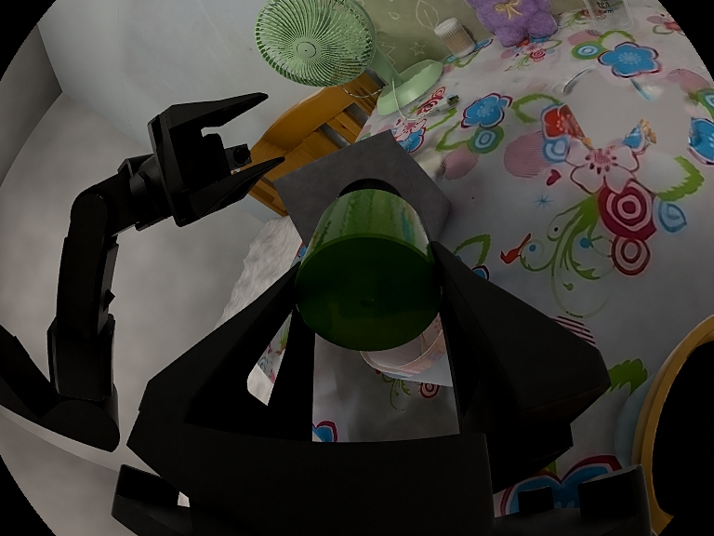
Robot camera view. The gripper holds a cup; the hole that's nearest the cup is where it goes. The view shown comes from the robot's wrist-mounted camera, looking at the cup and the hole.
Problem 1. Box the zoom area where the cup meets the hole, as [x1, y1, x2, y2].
[260, 120, 470, 330]
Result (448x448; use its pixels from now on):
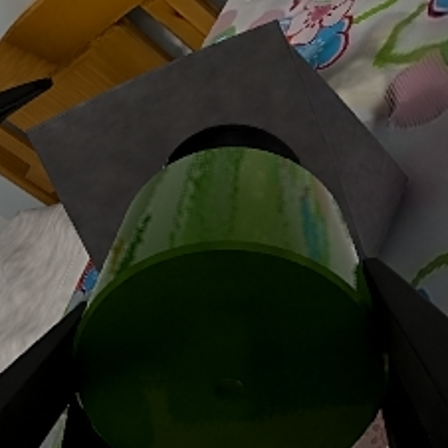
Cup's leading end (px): (234, 259)
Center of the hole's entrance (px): (233, 200)
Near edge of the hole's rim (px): (234, 123)
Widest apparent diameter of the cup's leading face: 231 px
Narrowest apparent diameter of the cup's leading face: 205 px
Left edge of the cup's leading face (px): (119, 257)
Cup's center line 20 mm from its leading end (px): (232, 306)
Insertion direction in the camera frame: [0.05, -0.46, 0.89]
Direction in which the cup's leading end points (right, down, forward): [0.06, -0.54, 0.84]
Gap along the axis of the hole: 71.3 mm
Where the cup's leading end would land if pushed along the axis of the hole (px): (235, 181)
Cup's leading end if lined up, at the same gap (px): (231, 286)

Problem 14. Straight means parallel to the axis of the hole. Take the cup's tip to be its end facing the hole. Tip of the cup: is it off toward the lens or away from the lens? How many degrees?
Toward the lens, 5°

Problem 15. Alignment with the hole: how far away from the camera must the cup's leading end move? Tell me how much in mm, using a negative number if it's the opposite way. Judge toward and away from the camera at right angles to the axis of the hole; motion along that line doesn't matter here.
6.7

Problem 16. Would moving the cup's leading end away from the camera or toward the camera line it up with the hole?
Away
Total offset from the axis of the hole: 6.7 mm
